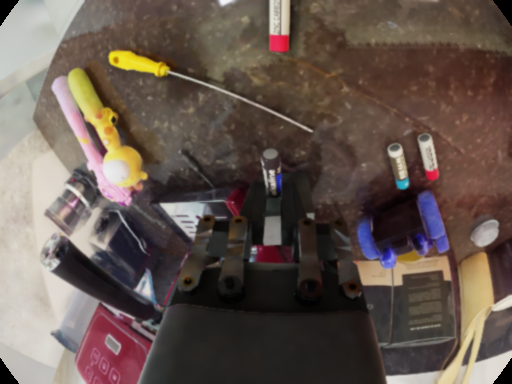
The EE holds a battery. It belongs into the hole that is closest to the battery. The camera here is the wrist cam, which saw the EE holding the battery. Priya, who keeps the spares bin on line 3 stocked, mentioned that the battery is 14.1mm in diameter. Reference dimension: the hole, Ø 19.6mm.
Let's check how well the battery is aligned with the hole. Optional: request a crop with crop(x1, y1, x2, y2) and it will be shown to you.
crop(230, 130, 330, 230)
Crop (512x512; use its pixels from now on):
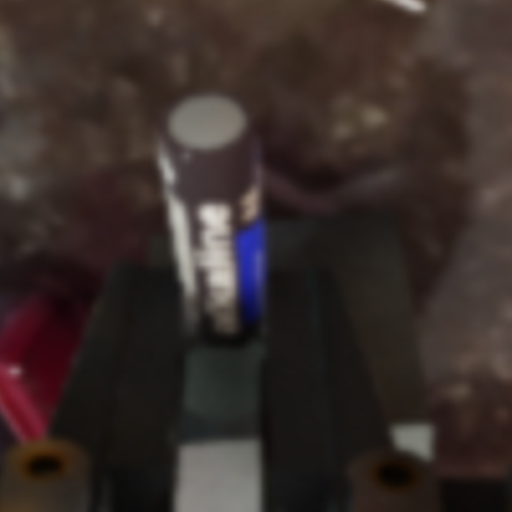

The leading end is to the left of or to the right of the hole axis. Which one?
right

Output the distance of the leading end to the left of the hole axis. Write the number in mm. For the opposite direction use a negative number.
-2

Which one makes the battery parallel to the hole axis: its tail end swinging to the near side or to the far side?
far side

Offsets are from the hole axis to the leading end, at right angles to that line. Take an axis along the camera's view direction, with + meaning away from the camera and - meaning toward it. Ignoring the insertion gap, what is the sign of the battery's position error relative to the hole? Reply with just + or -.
+

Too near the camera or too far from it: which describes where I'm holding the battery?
Too far from it.

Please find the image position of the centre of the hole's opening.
(227, 376)

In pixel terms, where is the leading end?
(228, 323)

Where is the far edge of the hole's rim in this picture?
(220, 338)

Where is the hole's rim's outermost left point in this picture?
(174, 386)

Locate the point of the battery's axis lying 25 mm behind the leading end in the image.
(218, 233)

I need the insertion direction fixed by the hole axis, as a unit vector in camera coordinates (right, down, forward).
[0.19, 0.70, 0.68]

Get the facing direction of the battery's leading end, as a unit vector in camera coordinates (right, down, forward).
[0.13, 0.57, 0.81]

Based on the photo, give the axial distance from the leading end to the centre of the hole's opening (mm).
10

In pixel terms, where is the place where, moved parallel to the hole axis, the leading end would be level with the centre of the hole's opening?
(235, 362)

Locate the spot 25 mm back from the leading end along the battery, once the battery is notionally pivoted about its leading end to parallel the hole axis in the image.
(207, 214)
